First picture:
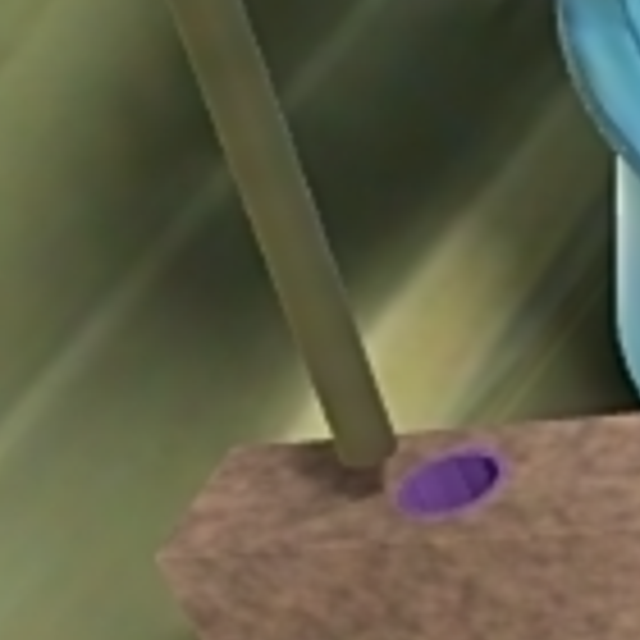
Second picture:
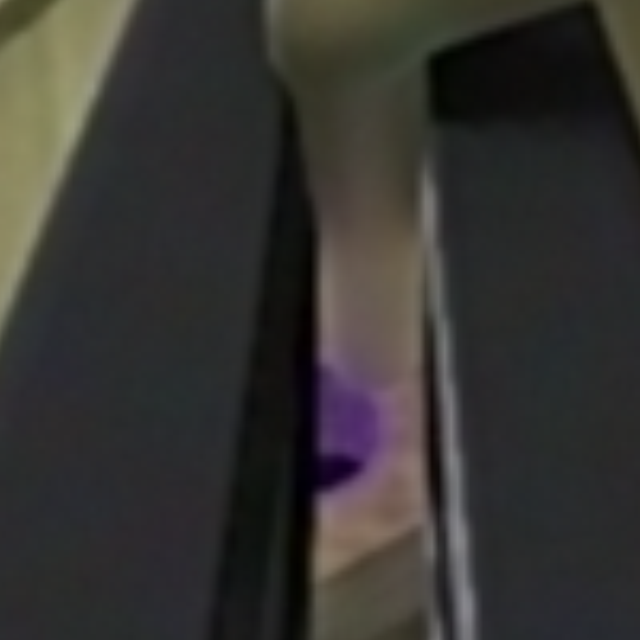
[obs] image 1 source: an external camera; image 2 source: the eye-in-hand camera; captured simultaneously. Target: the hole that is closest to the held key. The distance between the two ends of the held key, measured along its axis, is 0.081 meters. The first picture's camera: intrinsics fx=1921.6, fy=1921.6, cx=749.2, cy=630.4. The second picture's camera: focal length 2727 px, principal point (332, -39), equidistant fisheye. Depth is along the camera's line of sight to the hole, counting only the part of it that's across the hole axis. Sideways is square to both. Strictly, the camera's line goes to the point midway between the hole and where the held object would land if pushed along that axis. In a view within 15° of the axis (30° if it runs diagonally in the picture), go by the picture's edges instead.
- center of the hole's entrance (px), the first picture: (452, 482)
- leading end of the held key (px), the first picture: (370, 452)
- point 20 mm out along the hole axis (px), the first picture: (355, 249)
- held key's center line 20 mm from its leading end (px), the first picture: (277, 204)
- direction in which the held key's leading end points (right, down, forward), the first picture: [0.20, 0.79, 0.57]
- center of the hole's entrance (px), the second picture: (310, 429)
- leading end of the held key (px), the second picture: (377, 349)
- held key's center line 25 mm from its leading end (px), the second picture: (375, 270)
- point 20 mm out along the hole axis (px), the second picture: (292, 355)
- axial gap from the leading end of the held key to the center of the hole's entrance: 4 mm
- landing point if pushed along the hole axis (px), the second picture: (378, 364)
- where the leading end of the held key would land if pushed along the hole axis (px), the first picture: (389, 496)
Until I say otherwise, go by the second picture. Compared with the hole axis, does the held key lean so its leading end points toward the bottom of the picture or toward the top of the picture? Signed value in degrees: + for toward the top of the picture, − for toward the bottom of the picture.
4
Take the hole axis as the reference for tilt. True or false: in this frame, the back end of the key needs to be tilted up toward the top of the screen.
True
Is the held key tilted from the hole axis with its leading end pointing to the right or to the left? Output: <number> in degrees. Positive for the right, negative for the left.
-1
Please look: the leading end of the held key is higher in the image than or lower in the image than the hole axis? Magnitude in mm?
3 mm higher
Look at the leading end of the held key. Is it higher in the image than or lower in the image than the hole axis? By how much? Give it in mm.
3 mm higher
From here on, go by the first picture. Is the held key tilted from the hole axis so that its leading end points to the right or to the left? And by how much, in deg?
3 degrees left
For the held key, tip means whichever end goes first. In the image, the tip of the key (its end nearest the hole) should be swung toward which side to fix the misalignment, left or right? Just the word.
right
